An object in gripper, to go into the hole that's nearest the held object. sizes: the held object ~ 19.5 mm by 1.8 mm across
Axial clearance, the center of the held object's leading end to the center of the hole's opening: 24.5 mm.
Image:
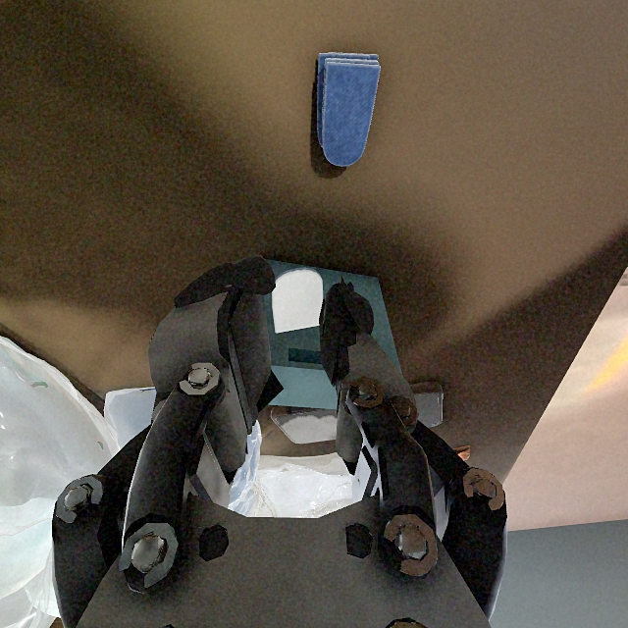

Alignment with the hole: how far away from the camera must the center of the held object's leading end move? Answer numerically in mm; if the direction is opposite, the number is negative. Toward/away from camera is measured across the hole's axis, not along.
7.8
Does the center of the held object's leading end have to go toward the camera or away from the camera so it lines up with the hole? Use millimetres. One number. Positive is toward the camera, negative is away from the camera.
-7.8
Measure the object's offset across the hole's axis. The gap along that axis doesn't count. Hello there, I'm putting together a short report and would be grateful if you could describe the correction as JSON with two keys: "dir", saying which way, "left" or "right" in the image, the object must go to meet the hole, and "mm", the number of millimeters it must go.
{"dir": "right", "mm": 11.3}
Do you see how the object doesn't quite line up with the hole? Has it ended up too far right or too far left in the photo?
It's ended up too far left.
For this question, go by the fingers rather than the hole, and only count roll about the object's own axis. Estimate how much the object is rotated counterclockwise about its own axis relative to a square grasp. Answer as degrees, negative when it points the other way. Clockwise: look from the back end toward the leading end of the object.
11.7
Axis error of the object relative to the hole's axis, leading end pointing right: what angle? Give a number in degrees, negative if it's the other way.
10.1
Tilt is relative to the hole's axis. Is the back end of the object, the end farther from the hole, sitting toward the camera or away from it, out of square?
Toward the camera
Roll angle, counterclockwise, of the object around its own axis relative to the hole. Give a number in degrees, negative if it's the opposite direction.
10.6
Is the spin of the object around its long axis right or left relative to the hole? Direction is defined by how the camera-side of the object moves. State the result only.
right
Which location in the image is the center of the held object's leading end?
(298, 327)
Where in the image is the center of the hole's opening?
(314, 356)
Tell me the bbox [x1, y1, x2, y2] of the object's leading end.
[274, 321, 321, 333]
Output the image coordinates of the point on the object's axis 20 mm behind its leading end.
(297, 299)
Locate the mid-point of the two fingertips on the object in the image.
(298, 299)
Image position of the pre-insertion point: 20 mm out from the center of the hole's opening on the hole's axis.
(325, 331)
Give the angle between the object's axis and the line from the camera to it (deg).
30.6
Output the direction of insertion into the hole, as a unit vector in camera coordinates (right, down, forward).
[-0.26, 0.64, 0.72]
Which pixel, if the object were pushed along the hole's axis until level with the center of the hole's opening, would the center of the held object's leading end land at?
(286, 360)
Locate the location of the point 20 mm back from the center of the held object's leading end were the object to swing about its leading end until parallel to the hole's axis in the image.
(310, 294)
